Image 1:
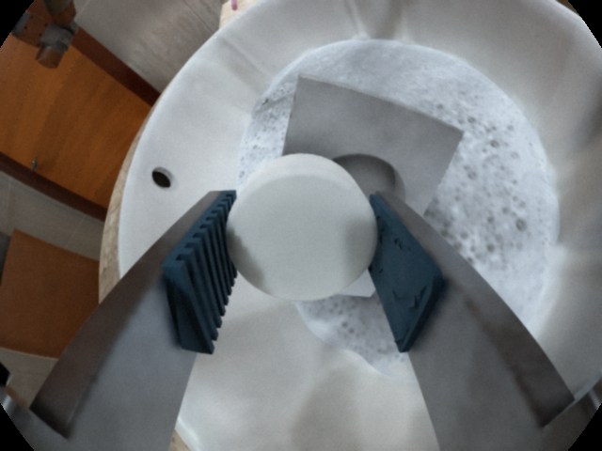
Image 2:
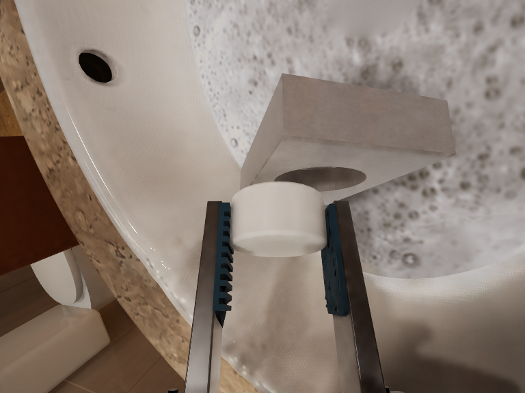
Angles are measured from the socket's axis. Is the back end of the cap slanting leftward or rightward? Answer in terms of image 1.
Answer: It slants rightward.
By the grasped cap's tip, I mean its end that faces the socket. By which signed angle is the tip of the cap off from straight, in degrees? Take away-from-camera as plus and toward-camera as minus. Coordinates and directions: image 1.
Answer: +12°
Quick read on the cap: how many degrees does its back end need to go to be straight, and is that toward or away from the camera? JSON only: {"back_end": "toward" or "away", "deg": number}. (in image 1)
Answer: {"back_end": "away", "deg": 12}
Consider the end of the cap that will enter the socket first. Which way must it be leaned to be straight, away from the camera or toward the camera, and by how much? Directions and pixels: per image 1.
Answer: Toward the camera, 12°
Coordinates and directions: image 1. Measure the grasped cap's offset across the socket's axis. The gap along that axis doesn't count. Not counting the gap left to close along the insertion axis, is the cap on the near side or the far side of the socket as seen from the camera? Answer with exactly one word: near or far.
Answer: near
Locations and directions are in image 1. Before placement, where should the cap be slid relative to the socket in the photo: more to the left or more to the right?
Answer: It should be slid more to the right.
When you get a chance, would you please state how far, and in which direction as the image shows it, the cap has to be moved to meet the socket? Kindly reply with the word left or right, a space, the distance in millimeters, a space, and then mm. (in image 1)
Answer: right 18.7 mm
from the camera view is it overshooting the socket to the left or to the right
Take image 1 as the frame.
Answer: to the left
